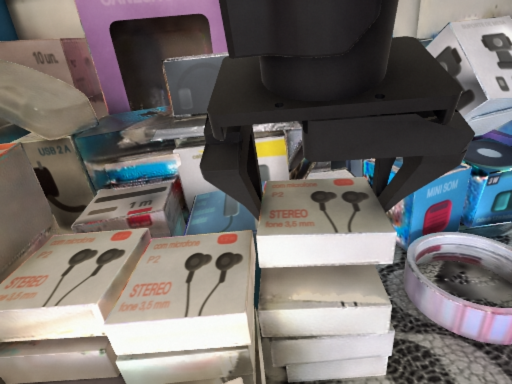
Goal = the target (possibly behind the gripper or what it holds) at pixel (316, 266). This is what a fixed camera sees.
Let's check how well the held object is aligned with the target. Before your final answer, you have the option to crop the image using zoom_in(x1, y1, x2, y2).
zoom_in(150, 94, 440, 384)
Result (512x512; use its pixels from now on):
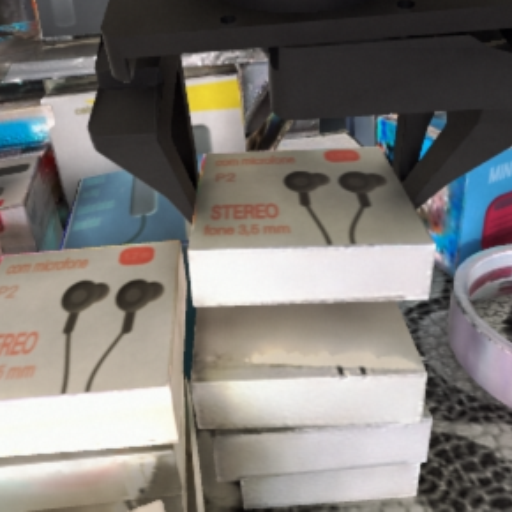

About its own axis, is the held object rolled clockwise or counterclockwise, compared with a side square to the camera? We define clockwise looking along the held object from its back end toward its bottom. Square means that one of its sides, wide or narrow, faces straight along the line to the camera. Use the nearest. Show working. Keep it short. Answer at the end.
Across its bottom, its midline runs from (200, 244) to (398, 239)
Square to the camera, that would run from (201, 239) to (400, 245)
So it's rolled about 5° counterclockwise
Answer: counterclockwise

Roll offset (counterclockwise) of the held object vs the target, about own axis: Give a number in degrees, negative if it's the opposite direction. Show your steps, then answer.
Across its bottom, its midline runs from (200, 244) to (398, 239)
Matched to the target, that would run from (200, 246) to (398, 238)
So it's rolled about 1° clockwise
Answer: -1

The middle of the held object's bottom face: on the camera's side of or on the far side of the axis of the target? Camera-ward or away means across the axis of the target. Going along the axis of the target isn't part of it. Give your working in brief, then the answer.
Bottom at (297, 242), target at (293, 303)
Gap along the axis ≈ 17.7 mm
Pushed straight on, it lands at (298, 278)
Its miss has a component of 25.0 px away from the camera
Scale that way ≈ 1.64 px/mm
Offset = 25.0 / 1.64 = 15.2 mm
Answer: far side

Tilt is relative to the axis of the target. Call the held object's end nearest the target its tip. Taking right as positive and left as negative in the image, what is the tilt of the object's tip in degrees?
-2°

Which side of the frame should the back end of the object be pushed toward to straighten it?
Left
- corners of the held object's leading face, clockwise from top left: (205, 198), (376, 192), (429, 305), (192, 307)
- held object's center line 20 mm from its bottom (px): (297, 197)
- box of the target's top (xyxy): [189, 242, 429, 384]
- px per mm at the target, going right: 2.7
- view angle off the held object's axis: 56°
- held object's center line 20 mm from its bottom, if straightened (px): (295, 198)
